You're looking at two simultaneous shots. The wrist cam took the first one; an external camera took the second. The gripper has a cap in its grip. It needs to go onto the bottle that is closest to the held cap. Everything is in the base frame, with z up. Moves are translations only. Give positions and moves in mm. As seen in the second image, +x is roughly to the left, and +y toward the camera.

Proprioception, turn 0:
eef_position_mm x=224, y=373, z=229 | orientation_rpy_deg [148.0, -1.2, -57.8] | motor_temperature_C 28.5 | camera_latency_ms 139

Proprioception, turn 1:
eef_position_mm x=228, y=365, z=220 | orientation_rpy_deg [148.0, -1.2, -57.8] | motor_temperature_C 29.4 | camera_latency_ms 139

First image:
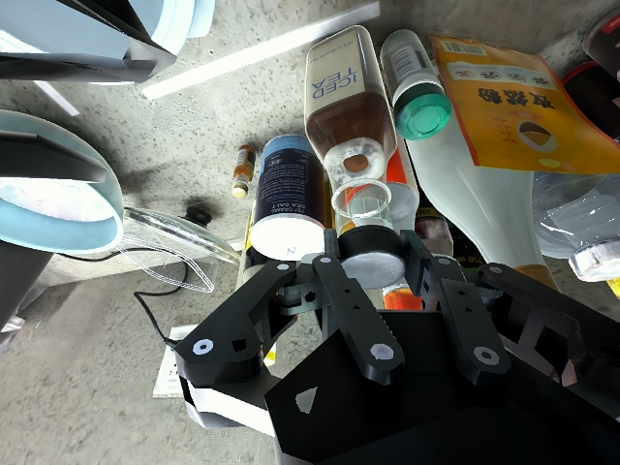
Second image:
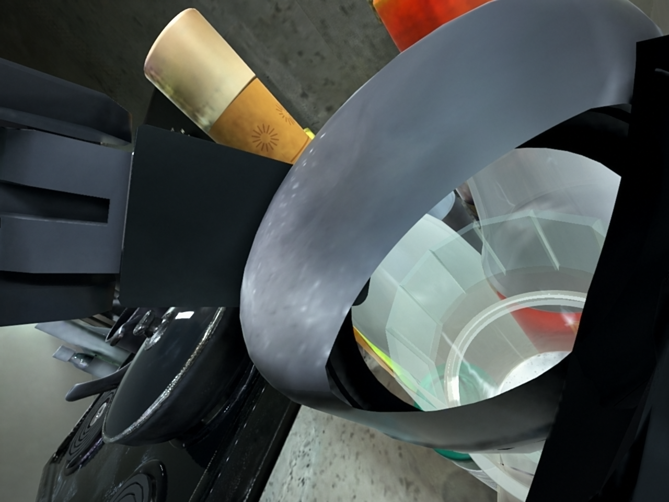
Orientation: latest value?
[148.0, -1.2, -57.8]
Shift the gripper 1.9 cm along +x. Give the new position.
x=247, y=365, z=220
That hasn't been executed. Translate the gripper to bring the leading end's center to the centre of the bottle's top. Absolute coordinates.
x=228, y=365, z=210
